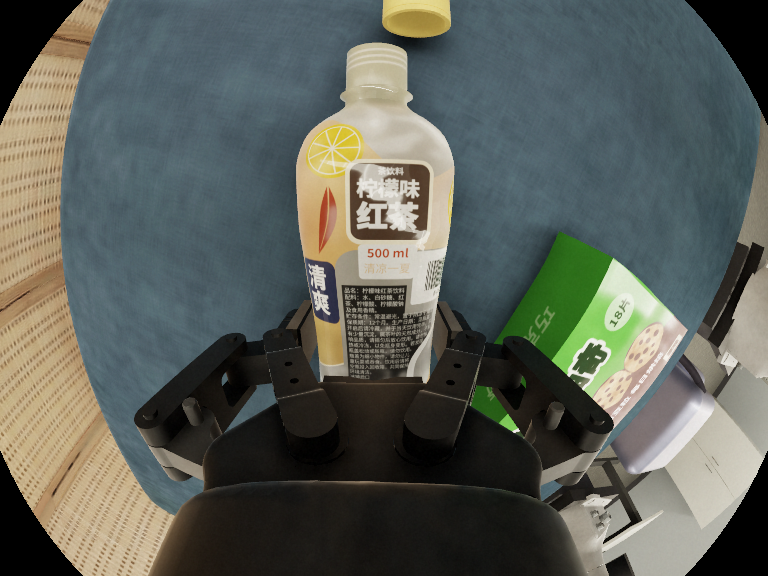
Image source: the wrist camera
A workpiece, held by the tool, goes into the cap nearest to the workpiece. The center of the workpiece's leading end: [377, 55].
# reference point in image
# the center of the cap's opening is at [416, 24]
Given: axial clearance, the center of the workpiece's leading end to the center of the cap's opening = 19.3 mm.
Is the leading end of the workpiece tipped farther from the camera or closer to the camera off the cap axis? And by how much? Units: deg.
farther, 4 deg
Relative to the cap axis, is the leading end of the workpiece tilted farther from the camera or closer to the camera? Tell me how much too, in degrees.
farther, 4 deg
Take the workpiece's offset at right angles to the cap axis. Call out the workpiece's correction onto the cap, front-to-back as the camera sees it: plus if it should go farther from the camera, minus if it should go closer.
+3.4 mm
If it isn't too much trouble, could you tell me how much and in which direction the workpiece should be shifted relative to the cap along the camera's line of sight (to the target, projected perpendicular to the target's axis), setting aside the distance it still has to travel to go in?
3.4 mm away from the camera
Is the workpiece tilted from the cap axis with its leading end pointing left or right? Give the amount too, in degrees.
0 deg
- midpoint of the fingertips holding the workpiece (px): [375, 319]
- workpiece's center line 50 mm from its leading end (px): [375, 162]
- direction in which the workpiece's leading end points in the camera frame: [0.01, -0.94, -0.34]
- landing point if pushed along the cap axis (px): [377, 20]
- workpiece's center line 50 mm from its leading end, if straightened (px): [375, 162]
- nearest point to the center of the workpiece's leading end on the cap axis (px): [416, 59]
